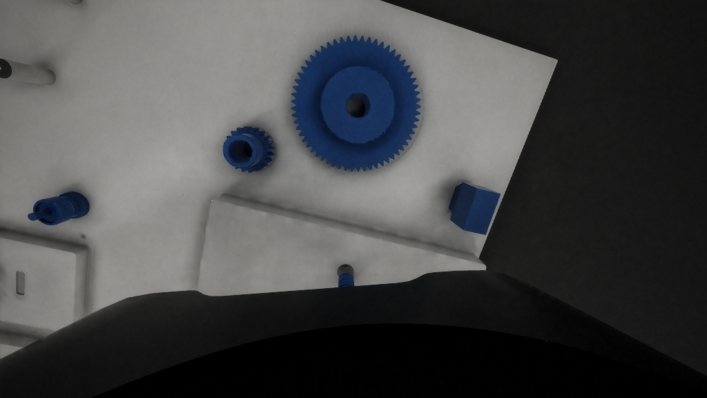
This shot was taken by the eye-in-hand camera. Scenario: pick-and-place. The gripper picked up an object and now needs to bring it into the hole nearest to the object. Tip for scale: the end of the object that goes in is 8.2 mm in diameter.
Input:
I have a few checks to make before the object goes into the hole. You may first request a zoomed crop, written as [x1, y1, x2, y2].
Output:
[290, 240, 390, 340]
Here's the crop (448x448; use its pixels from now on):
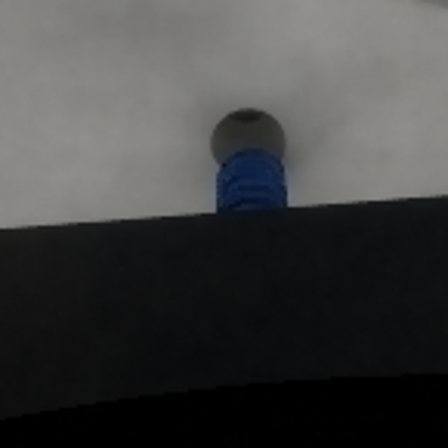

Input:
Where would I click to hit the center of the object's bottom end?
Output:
(251, 176)

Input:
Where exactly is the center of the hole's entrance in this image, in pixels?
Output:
(248, 144)

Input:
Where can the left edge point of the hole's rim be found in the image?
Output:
(211, 146)

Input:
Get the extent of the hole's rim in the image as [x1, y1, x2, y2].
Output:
[211, 110, 285, 177]

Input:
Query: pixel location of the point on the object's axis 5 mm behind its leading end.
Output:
(251, 200)

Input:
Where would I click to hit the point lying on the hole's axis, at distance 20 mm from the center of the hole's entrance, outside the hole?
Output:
(252, 237)

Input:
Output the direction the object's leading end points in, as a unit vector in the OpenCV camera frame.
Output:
[-0.04, -0.25, 0.97]

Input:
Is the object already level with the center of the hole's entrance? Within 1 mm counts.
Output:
No

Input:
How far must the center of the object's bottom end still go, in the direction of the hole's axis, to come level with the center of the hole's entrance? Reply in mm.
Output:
3.1 mm

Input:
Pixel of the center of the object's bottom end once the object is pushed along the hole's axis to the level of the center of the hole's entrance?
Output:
(250, 163)

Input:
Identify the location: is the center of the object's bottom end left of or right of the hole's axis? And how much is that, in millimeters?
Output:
0.1 mm right

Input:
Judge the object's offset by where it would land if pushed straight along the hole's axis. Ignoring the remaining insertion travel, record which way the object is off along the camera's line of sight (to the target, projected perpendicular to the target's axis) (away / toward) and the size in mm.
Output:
Away, 2.6 mm

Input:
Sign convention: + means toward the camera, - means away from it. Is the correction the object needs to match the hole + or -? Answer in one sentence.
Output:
The correction is +.
